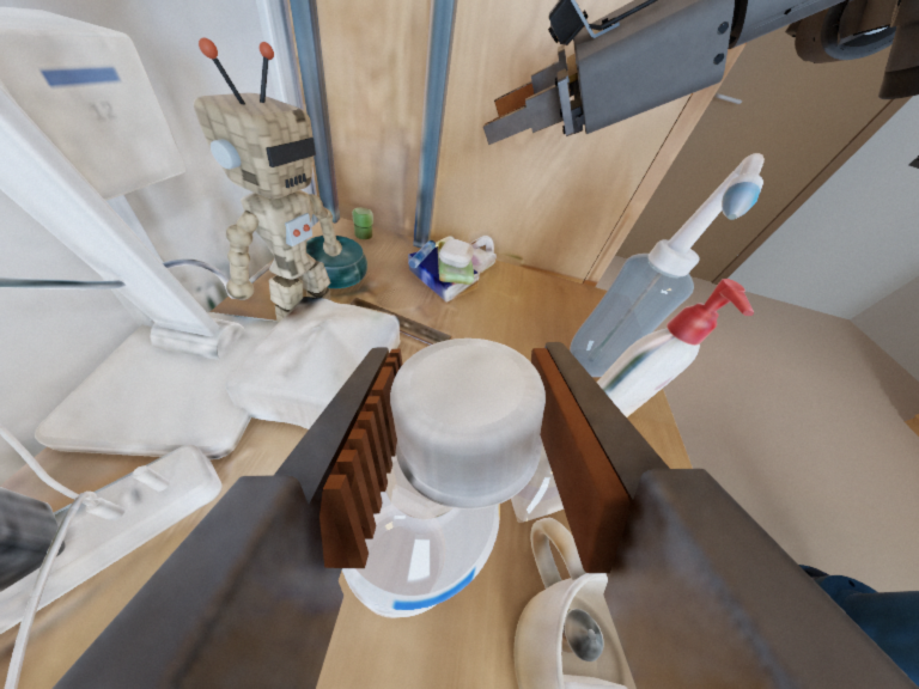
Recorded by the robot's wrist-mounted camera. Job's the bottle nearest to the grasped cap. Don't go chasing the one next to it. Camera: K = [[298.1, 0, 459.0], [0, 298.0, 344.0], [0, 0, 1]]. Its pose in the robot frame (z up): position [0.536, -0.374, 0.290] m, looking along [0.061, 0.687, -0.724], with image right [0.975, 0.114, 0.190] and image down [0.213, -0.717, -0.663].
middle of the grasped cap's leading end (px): (467,436)
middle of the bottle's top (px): (431,456)
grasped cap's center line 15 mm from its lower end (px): (467,387)
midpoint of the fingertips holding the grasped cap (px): (467,375)
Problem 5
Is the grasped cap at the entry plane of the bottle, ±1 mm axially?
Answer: no
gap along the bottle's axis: 18.0 mm
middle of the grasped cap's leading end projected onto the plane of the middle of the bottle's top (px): (453,467)
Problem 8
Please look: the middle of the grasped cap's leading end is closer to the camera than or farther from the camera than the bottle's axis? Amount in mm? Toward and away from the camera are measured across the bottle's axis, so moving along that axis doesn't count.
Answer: closer, 0.5 mm
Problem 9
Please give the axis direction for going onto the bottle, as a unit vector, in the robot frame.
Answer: [0.00, 0.00, -1.00]
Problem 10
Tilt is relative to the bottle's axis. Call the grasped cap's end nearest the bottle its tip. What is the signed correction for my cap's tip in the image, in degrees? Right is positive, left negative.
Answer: -14.9°
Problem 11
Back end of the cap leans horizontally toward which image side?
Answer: Left
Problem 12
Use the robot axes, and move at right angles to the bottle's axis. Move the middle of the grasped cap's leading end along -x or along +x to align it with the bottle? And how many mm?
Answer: -x, 6.1 mm
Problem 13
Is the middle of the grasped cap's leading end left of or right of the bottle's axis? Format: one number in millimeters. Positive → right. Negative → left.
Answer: +6.3
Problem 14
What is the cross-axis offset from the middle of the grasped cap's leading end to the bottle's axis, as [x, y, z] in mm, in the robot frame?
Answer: [-6.1, 1.9, 0.0]
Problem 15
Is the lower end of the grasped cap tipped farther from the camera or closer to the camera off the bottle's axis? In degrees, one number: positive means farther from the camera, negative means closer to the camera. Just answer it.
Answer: -5.8
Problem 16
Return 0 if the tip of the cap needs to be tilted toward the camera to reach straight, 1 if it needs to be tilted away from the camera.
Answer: 1
